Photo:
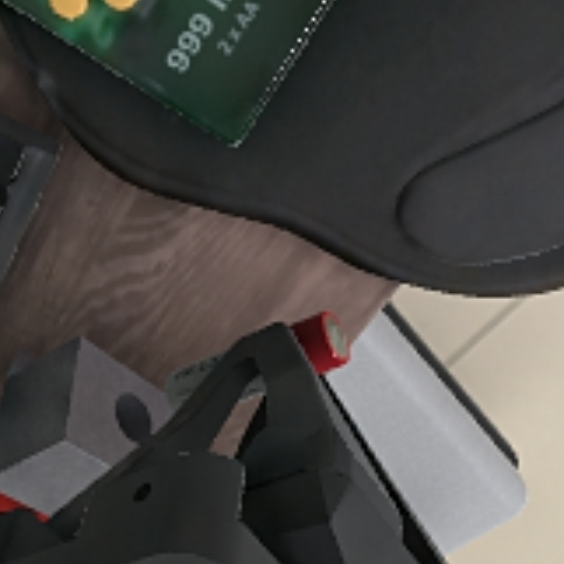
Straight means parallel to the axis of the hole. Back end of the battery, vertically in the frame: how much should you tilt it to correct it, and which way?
5°, up
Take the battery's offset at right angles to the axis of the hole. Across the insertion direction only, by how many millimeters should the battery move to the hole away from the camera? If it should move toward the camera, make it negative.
+8 mm
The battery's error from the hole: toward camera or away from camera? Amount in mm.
Toward camera, 8 mm.
